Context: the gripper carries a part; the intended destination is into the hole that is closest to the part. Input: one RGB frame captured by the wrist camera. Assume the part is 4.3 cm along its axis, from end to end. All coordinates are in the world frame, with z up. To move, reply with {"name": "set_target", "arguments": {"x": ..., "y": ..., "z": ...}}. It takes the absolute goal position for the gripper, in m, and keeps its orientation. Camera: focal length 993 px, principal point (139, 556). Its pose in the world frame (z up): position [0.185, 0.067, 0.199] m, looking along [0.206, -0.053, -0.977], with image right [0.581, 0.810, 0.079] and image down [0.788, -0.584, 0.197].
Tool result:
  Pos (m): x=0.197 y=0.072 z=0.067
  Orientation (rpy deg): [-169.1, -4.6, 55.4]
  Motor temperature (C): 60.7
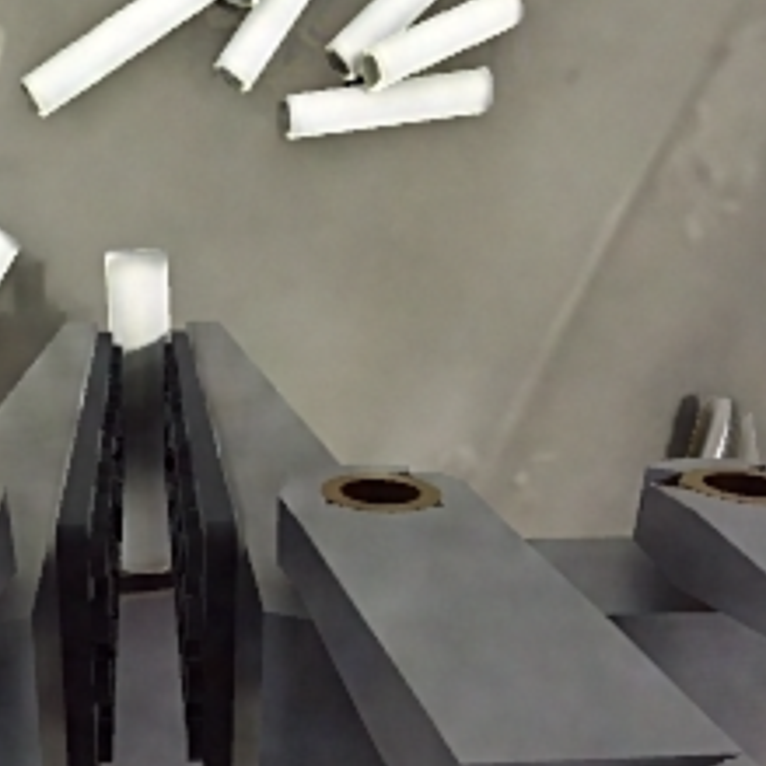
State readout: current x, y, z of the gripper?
x=0.197 y=0.072 z=0.067
